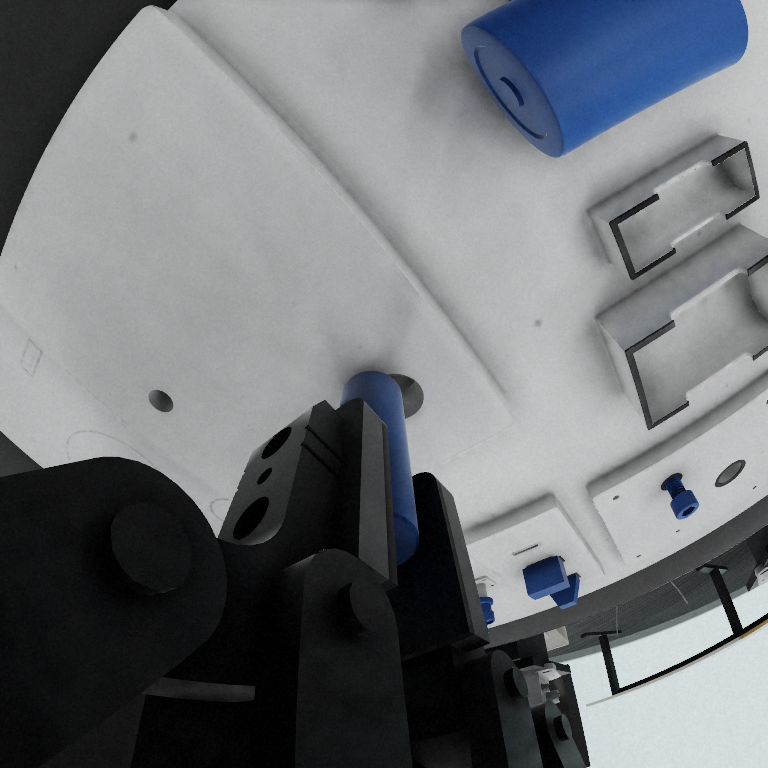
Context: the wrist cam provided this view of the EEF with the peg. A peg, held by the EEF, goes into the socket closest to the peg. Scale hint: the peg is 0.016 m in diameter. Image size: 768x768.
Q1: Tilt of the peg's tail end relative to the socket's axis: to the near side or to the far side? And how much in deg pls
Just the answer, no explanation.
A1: Near side, 10.7°
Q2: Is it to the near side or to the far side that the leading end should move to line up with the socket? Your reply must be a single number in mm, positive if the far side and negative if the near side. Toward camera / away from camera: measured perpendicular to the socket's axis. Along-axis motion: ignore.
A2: 4.1
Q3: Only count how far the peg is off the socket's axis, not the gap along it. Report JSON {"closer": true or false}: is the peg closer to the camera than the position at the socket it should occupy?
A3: {"closer": true}
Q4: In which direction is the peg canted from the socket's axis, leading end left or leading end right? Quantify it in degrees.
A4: Left, 1.0°
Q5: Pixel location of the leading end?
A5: (371, 397)
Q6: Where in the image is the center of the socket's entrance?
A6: (393, 398)
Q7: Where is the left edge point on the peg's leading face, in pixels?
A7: (341, 397)
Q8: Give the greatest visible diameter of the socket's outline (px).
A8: 60 px
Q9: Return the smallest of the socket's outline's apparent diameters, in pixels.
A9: 46 px
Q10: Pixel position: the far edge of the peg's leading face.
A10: (372, 422)
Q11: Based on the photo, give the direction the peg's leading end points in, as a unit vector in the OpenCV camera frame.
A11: [-0.02, -0.45, 0.89]
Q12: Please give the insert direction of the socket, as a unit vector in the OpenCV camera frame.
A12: [0.00, -0.61, 0.80]
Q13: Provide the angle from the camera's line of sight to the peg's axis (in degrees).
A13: 28.5°
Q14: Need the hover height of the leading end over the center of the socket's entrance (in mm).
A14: 4.4 mm
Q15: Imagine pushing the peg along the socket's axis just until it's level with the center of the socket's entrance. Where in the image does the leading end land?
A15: (372, 387)
